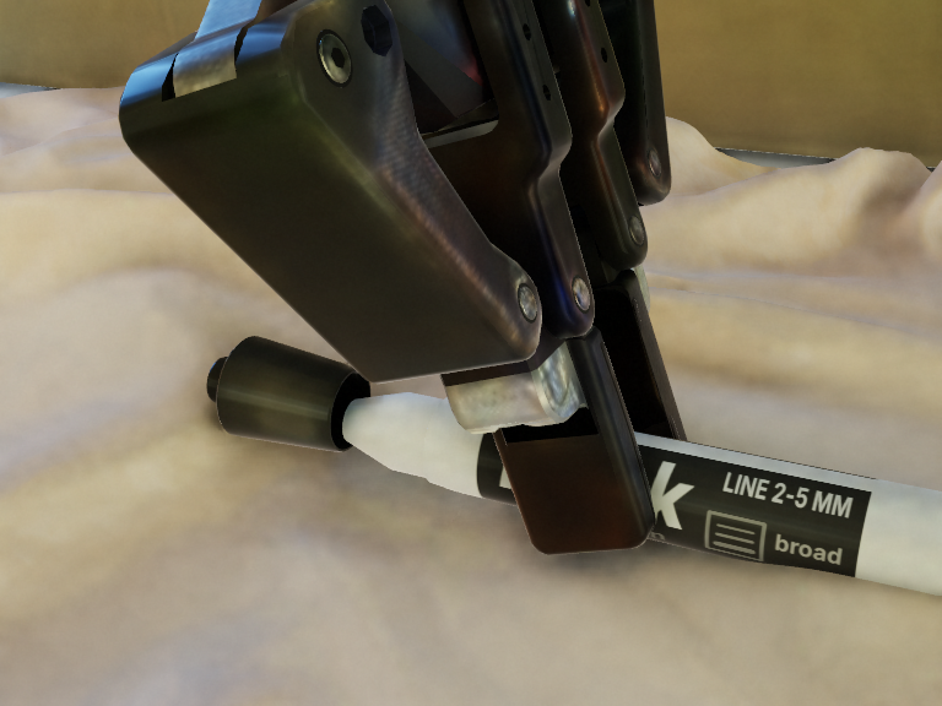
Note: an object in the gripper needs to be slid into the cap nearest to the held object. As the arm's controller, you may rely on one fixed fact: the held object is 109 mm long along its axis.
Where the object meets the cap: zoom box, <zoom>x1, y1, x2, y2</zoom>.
<zoom>300, 240, 560, 500</zoom>
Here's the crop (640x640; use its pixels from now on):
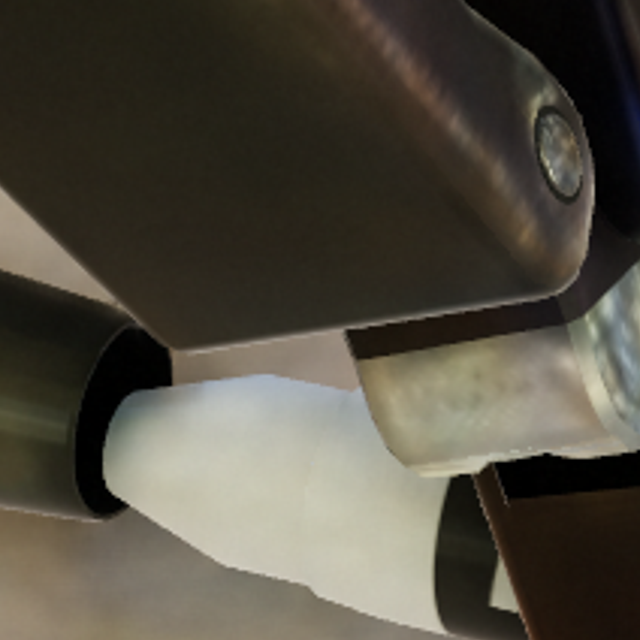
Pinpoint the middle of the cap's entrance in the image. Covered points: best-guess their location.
(123, 419)
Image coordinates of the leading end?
(129, 443)
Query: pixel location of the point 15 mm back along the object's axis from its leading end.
(310, 483)
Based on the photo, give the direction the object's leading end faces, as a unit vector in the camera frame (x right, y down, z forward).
[-0.91, -0.18, 0.37]
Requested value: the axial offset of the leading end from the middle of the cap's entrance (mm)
1
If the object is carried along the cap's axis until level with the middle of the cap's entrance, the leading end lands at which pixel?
(123, 442)
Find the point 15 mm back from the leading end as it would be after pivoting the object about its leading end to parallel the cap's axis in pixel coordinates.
(309, 486)
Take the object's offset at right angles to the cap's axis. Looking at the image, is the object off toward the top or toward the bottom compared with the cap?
It's off toward the bottom of the image.
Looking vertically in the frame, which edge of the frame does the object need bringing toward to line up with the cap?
The top edge
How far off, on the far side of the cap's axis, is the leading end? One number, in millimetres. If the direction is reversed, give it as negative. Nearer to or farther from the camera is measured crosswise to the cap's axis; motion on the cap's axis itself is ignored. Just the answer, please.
+1
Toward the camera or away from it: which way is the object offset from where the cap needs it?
Away
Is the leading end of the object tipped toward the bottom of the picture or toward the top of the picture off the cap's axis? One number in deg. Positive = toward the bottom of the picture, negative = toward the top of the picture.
+1
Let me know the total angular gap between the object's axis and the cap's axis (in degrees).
1
